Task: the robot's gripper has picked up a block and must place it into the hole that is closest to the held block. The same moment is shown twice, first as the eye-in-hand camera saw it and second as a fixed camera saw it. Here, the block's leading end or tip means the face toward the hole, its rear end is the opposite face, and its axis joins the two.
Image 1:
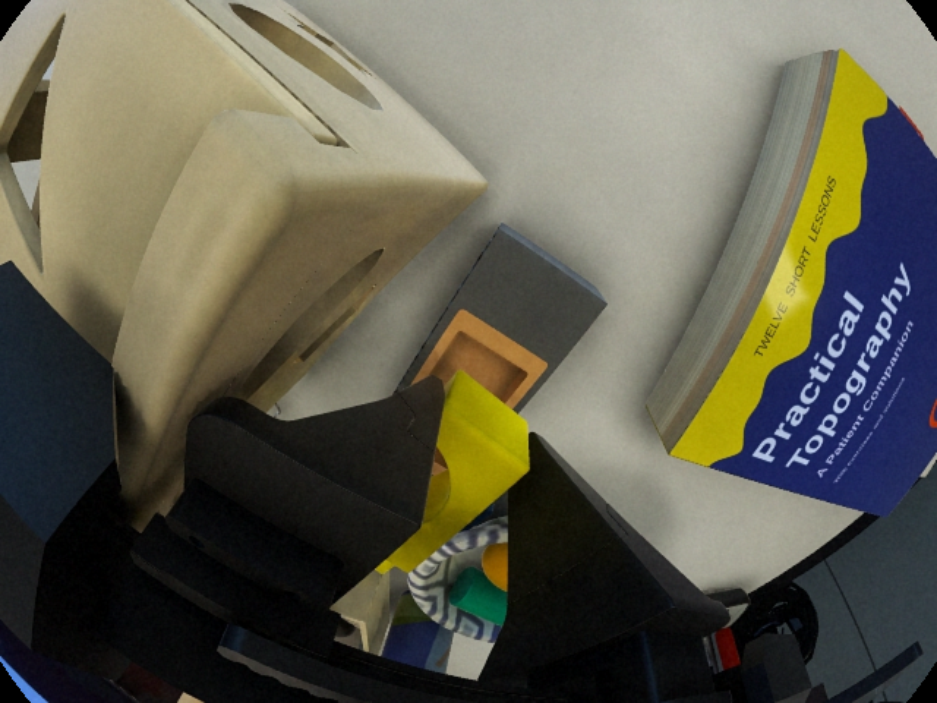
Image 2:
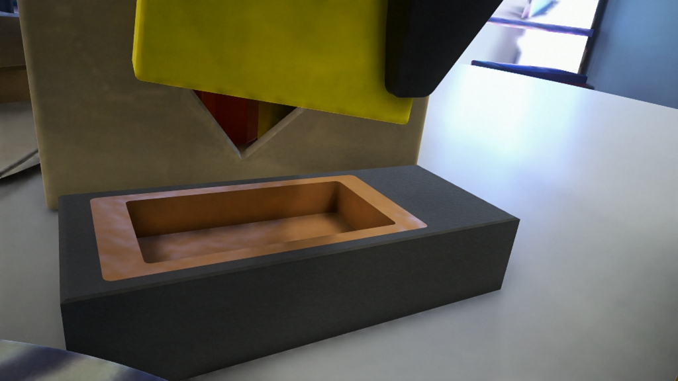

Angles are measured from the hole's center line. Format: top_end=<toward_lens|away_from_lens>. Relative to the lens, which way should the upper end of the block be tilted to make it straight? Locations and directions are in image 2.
top_end=toward_lens
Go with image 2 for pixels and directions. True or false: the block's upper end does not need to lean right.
true
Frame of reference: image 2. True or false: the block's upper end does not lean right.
false
